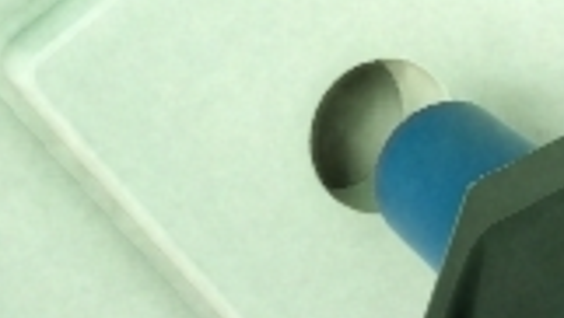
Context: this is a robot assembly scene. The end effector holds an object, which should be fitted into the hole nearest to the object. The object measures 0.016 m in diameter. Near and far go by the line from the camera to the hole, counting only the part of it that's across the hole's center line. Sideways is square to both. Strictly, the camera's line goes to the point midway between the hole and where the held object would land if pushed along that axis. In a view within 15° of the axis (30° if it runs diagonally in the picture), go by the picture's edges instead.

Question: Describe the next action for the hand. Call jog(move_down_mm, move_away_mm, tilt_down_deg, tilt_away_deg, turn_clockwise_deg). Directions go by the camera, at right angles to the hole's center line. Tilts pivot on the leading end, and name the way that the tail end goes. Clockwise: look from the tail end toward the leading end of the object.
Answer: jog(-1.4, -3.7, -8, 2, 0)
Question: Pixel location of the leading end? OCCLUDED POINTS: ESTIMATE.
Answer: (445, 173)
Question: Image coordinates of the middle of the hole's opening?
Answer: (384, 136)
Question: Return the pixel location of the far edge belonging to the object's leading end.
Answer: (507, 197)
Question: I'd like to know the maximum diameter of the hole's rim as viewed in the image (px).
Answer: 157
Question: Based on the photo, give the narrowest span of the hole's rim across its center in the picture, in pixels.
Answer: 140
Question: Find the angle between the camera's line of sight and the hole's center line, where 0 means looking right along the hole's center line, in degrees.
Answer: 26
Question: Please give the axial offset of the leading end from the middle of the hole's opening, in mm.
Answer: 9
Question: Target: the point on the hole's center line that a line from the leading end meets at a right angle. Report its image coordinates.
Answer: (420, 149)
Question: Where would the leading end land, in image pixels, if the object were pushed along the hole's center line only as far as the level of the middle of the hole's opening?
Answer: (408, 159)
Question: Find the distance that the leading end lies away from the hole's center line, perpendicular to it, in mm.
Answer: 4
